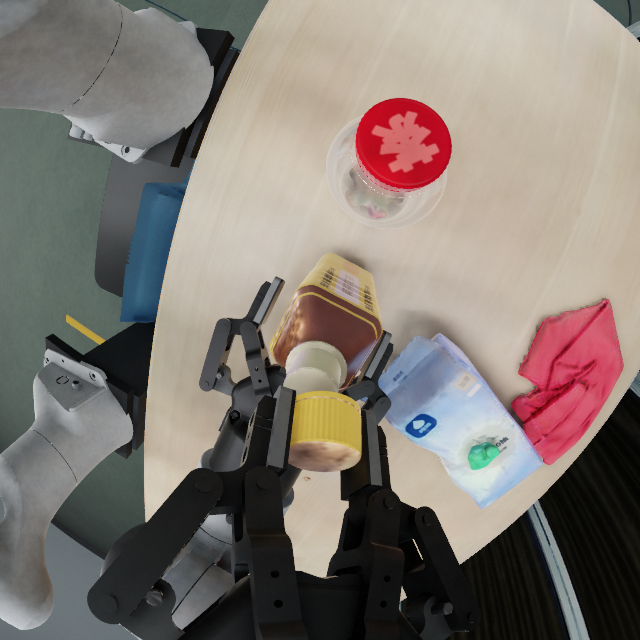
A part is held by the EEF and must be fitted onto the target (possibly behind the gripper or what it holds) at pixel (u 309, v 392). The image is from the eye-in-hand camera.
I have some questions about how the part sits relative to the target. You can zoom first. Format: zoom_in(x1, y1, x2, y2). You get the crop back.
zoom_in(250, 330, 380, 460)
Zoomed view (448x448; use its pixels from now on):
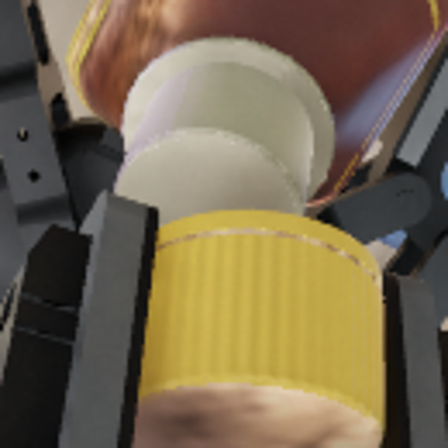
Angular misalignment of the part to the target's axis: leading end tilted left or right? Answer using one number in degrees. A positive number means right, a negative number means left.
-7.5
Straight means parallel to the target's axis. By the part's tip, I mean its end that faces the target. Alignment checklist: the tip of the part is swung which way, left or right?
left
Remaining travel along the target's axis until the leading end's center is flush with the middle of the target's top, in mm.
10 mm
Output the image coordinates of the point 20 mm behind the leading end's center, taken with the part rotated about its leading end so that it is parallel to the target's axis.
[232, 387]
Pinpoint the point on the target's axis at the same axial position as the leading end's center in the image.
[194, 258]
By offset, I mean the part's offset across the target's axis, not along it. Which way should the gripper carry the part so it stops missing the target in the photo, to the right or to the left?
It should carry it to the left.
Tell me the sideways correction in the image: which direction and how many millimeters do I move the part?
Left, 8 mm
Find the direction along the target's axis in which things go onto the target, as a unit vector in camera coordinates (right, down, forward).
[0.12, -0.34, 0.93]
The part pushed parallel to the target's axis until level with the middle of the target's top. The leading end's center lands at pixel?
[261, 238]
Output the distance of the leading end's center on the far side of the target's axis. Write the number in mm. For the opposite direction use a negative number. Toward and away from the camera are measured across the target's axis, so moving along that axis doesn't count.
2
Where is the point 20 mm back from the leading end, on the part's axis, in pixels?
[245, 427]
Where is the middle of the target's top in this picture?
[206, 215]
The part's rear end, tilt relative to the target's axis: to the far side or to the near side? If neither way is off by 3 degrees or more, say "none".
far side
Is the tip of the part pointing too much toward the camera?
Yes
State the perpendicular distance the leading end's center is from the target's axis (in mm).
8 mm
